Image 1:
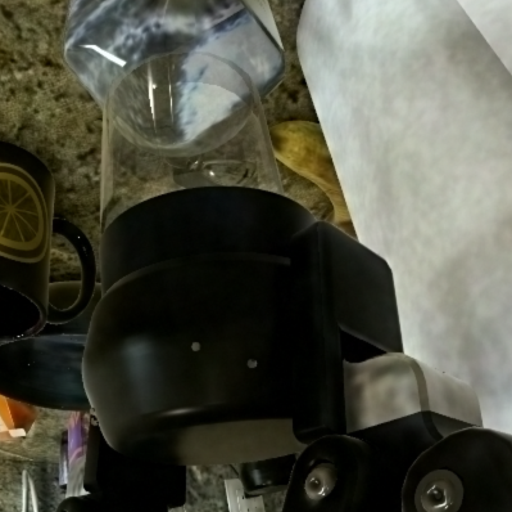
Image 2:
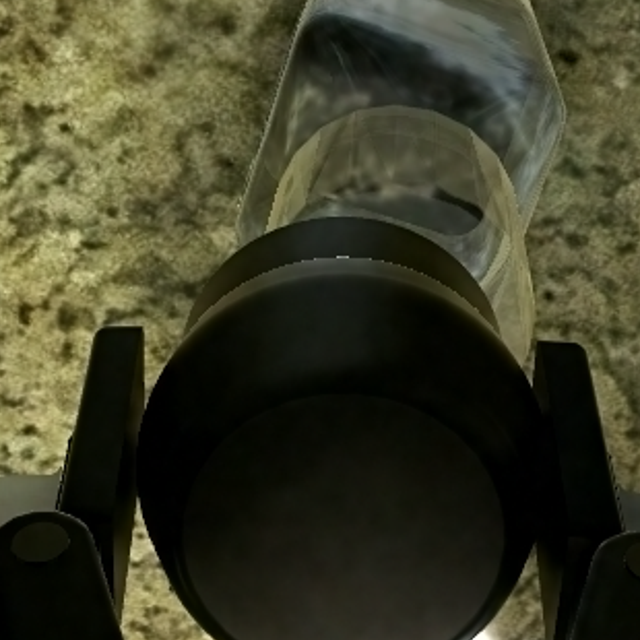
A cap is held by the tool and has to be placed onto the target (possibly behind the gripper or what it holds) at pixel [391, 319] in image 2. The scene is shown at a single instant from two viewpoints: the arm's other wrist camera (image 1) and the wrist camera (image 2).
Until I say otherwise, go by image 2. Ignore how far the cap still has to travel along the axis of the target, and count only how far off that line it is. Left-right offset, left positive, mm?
6.9 mm
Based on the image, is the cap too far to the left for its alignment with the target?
Yes
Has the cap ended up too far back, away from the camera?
Yes
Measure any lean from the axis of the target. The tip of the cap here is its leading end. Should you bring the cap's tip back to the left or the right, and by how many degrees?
The right, 3°
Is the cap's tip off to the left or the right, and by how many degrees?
The left, 3°
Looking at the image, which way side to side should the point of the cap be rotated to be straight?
Right
